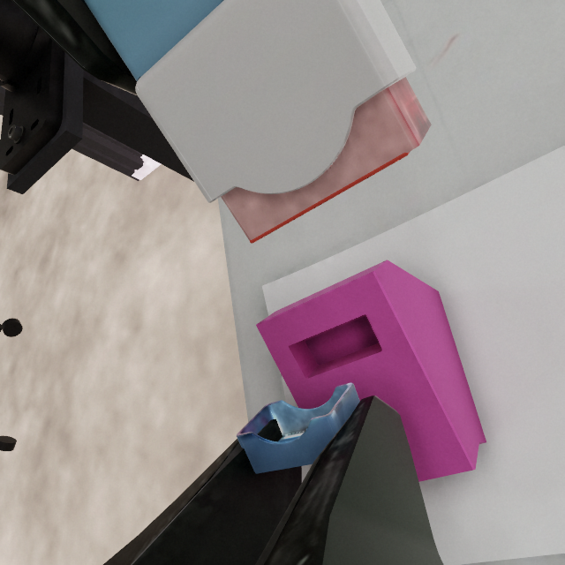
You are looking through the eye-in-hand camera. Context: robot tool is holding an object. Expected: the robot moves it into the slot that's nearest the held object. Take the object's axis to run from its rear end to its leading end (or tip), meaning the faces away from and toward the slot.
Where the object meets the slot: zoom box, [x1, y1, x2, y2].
[230, 260, 430, 460]
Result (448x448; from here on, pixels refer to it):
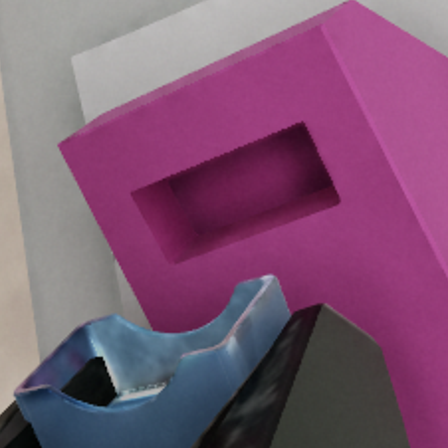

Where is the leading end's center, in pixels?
x=193, y=339

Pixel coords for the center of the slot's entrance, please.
x=232, y=197

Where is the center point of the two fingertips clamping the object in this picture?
x=168, y=329

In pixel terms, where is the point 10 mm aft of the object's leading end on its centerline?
x=154, y=388

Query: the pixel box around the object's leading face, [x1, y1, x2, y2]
[81, 271, 316, 400]

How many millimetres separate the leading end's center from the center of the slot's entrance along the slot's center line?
21 mm

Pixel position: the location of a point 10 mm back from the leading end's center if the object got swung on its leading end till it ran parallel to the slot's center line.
x=155, y=389

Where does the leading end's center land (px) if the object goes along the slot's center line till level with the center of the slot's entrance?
x=258, y=253

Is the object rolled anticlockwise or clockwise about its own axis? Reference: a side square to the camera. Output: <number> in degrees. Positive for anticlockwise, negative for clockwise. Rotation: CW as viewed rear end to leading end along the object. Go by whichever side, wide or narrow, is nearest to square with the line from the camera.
-33

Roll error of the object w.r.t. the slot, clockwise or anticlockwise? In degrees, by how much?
4° clockwise

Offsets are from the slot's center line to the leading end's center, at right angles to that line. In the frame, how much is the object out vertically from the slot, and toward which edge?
7 mm, toward the bottom edge

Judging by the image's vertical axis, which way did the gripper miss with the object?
Down
